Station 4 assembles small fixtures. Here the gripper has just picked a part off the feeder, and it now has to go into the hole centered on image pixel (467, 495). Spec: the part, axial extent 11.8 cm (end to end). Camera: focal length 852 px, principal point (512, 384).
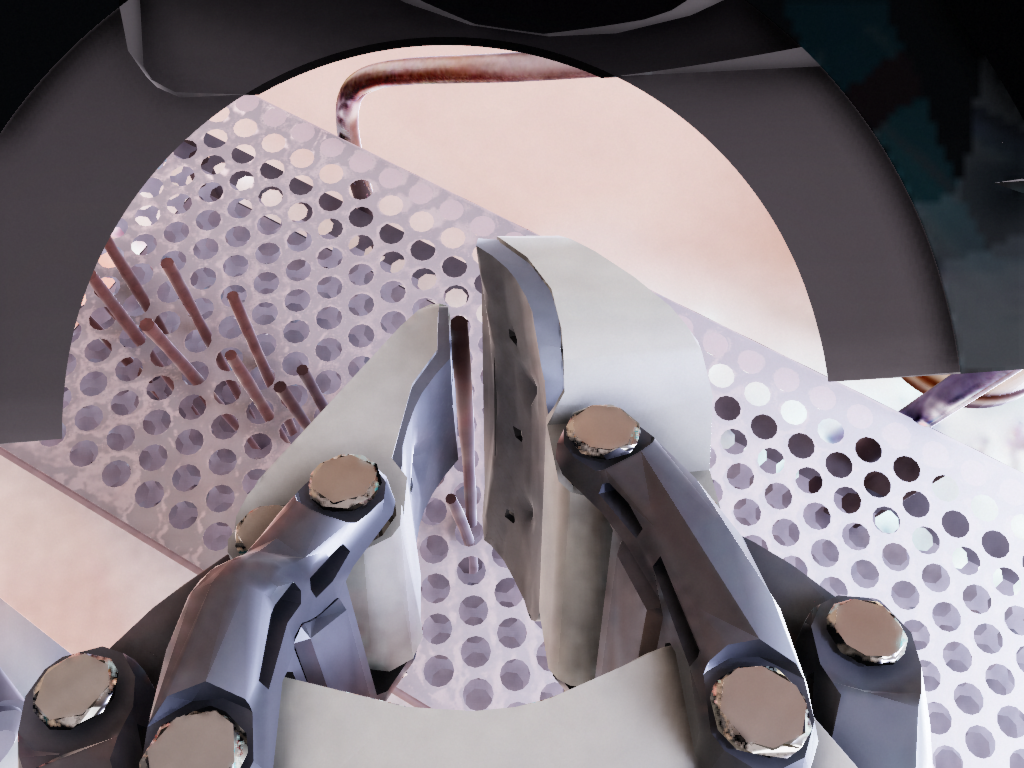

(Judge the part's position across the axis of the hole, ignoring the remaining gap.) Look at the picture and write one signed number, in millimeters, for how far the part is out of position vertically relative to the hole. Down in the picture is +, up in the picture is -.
+9 mm

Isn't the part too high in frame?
No

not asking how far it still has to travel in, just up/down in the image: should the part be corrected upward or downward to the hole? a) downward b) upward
b

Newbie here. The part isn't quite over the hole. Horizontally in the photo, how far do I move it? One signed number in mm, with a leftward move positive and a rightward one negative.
+1 mm

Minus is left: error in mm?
1 mm

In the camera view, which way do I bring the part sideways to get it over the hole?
To the left
